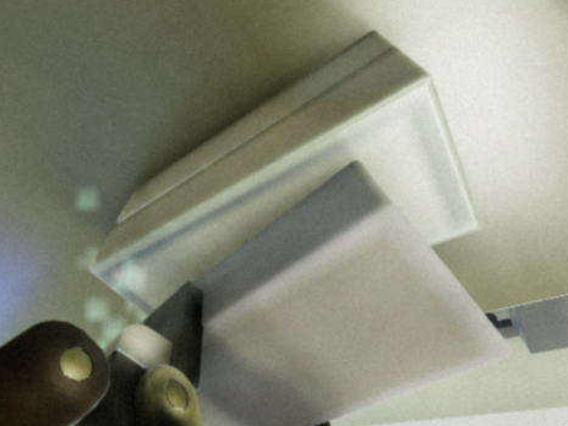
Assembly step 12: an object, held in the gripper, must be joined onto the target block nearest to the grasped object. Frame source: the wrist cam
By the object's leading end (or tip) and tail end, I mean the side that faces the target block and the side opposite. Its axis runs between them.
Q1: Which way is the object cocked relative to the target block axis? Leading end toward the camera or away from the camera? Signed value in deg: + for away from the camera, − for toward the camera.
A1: 10

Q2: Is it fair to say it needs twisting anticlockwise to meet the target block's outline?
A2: No

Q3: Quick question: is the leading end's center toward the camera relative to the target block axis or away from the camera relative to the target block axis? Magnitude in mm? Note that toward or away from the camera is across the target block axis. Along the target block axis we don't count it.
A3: Away, 24.7 mm

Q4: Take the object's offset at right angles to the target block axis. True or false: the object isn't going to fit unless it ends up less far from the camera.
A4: True

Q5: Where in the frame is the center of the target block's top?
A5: (250, 254)

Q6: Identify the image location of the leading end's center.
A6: (243, 323)

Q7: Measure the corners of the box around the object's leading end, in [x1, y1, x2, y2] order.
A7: [96, 156, 455, 412]

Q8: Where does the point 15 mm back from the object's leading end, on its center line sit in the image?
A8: (239, 356)

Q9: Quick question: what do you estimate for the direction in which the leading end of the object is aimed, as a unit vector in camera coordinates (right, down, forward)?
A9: [0.15, -0.51, 0.85]

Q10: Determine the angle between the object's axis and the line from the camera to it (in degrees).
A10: 45°

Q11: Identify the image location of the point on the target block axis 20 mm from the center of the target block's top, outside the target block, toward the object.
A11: (246, 300)

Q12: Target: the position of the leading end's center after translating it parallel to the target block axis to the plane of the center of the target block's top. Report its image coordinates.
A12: (245, 299)
